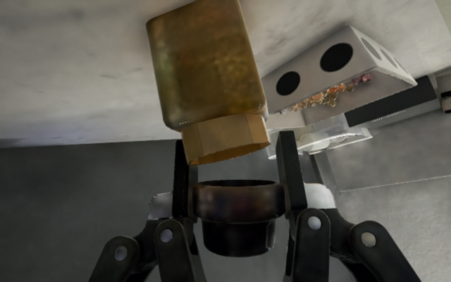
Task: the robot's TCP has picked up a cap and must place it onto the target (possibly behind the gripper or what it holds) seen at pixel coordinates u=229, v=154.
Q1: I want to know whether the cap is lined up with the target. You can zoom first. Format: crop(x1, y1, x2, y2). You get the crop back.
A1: crop(170, 120, 320, 270)
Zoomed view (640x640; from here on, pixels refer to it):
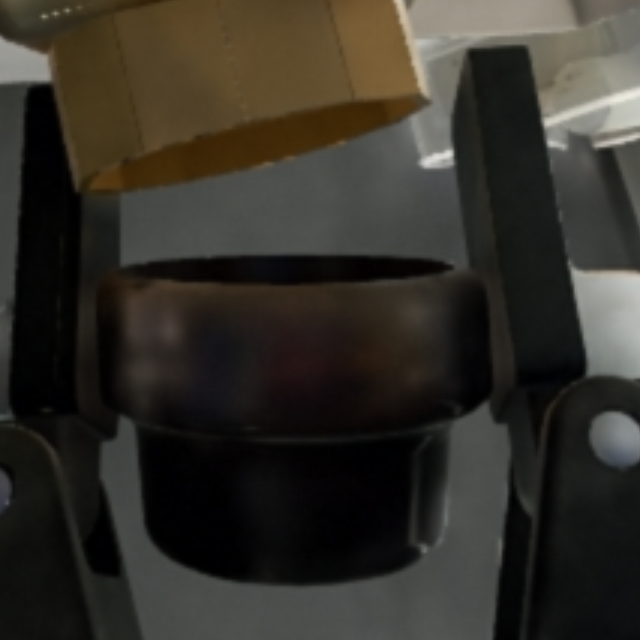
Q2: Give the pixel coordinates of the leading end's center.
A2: (288, 266)
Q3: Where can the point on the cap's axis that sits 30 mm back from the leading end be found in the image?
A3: (292, 527)
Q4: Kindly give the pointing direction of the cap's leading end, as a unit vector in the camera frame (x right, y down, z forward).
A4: [-0.01, -1.00, 0.08]
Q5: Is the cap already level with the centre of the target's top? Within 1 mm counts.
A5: No
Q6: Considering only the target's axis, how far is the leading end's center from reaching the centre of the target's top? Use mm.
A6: 12.8 mm
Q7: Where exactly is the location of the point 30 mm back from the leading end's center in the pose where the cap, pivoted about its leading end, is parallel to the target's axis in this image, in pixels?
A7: (353, 527)
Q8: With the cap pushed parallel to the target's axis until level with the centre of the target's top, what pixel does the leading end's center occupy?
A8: (261, 161)
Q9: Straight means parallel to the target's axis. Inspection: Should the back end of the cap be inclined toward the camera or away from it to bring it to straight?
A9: The back end should be inclined 5.5° toward the camera.
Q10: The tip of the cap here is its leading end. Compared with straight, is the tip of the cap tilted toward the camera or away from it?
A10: The tip is tilted 5.5° toward the camera.
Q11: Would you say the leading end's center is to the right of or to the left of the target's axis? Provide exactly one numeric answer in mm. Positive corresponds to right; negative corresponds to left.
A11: 0.4
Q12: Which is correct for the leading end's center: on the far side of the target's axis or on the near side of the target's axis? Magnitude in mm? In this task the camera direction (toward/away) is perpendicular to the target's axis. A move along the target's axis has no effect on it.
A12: Hard to tell from this view: somewhere between 6.0 mm to the far side and 17.0 mm to the far side. I'd look again from closer, or from another side.
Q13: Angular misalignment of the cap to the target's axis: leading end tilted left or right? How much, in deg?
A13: Right, 13.3 degrees
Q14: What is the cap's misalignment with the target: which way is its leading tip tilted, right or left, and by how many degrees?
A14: Right, 13.3 degrees
